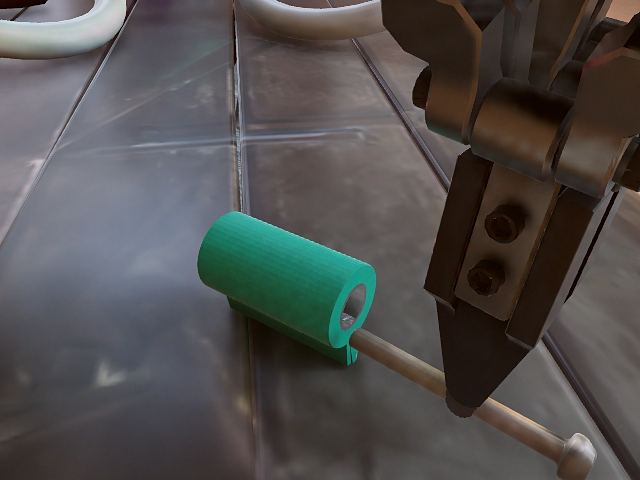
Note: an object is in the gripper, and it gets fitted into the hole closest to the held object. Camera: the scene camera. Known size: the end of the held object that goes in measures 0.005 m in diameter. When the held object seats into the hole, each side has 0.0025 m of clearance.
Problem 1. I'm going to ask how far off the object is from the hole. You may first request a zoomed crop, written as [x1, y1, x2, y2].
[310, 230, 550, 470]
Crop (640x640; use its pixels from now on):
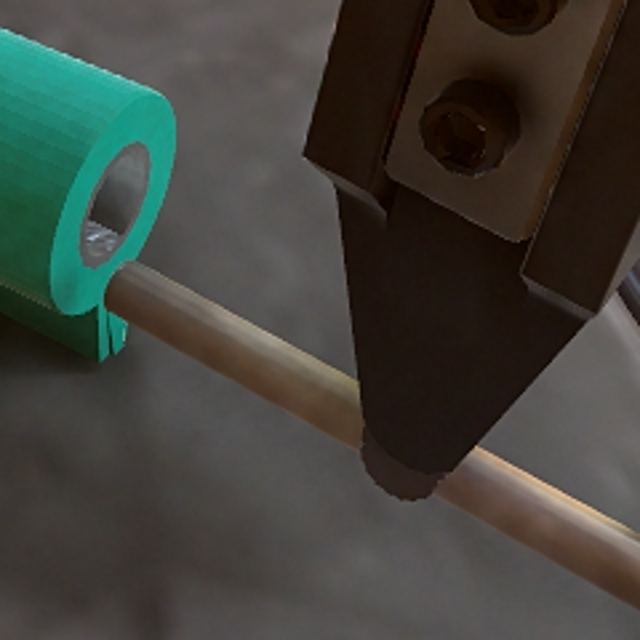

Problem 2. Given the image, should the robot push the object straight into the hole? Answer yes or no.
No. Tilt the object's rear end 3° up in the image, pivoting on its leading end. Move the object 6.1 mm up in the image and 1.8 mm away from the camera. Then guide it straight in.

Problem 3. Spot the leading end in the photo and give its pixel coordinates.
(116, 283)

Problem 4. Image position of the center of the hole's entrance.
(115, 205)

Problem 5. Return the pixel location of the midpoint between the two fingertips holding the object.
(402, 481)

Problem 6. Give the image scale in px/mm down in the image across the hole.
11.4

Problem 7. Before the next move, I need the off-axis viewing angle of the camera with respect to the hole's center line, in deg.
68°

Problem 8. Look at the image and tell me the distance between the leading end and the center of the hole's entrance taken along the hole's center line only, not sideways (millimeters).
3.8 mm

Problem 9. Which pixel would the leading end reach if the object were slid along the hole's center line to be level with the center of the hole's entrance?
(80, 265)
